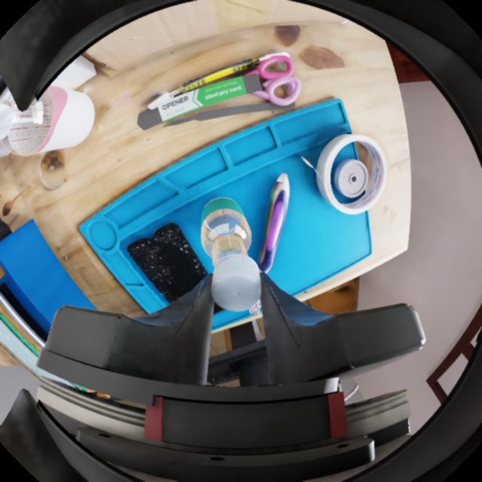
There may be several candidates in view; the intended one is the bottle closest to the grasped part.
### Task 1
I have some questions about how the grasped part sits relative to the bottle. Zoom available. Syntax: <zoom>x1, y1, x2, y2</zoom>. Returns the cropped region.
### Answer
<zoom>180, 210, 280, 310</zoom>
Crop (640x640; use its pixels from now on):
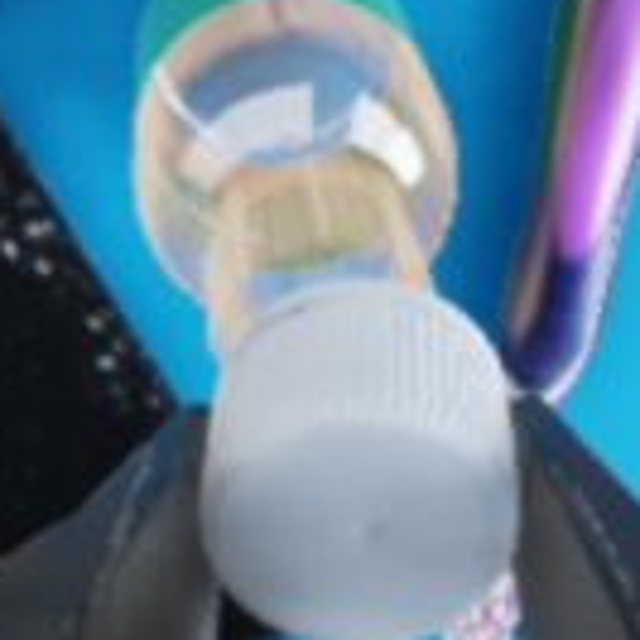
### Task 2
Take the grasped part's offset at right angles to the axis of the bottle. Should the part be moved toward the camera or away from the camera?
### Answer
toward the camera
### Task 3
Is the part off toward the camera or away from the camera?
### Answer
away from the camera
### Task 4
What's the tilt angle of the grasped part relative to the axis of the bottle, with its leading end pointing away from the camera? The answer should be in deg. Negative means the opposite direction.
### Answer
+3
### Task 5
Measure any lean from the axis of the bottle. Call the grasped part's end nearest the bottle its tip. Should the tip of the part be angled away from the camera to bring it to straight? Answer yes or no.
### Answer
no
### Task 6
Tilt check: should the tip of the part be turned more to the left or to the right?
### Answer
left
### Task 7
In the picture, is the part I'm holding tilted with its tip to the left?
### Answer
No
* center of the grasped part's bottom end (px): (360, 403)
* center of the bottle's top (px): (329, 340)
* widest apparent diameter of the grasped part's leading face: 288 px
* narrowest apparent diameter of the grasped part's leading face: 237 px
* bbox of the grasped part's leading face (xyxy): [217, 277, 505, 516]
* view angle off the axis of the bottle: 33°
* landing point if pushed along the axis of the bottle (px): (354, 376)
